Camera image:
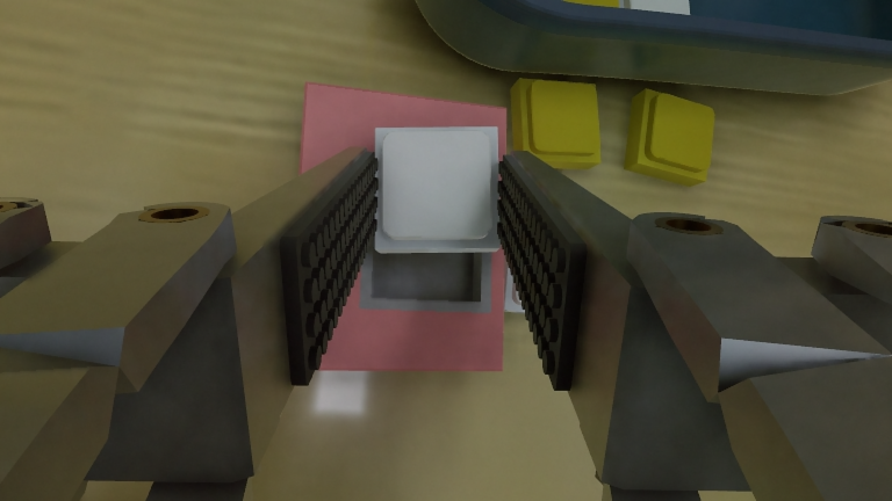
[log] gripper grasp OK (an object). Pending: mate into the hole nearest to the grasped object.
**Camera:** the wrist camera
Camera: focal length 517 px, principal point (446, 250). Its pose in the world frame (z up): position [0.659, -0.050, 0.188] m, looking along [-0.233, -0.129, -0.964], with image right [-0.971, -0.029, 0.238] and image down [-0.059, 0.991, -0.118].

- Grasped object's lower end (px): (437, 195)
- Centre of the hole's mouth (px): (429, 244)
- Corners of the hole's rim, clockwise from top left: (376, 186), (483, 195), (480, 302), (370, 298)
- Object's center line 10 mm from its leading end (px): (436, 186)
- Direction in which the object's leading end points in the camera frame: [-0.01, 0.10, 0.99]

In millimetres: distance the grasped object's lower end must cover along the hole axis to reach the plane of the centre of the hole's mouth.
Hard to tell from nearly end-on: roughly 3 to 19 mm. A side view would settle it.
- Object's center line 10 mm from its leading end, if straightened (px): (446, 186)
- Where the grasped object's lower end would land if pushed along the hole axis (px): (427, 205)
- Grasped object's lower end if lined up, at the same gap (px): (439, 238)

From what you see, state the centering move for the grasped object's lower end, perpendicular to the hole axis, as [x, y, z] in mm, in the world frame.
[-1.0, 11.7, 0.0]

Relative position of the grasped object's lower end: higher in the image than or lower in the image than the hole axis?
Higher

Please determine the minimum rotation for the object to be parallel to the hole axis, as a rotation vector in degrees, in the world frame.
[2, -13, 0]

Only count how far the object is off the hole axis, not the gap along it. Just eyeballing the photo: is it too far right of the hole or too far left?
It's too far left.

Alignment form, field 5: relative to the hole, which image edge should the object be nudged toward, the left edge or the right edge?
Right edge

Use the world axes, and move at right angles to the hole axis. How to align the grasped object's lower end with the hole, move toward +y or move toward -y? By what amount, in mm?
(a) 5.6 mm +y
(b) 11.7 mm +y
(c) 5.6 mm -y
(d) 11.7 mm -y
b

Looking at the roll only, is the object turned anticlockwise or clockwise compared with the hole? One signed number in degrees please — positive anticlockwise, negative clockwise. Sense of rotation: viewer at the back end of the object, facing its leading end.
3

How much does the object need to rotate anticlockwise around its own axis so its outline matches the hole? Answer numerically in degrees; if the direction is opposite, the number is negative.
-3

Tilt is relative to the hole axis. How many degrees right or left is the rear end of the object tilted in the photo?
13° left.

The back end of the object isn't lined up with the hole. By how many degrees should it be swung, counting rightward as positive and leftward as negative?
+13°

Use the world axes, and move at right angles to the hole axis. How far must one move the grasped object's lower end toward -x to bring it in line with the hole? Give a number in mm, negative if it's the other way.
1.0
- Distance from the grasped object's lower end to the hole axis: 11.7 mm
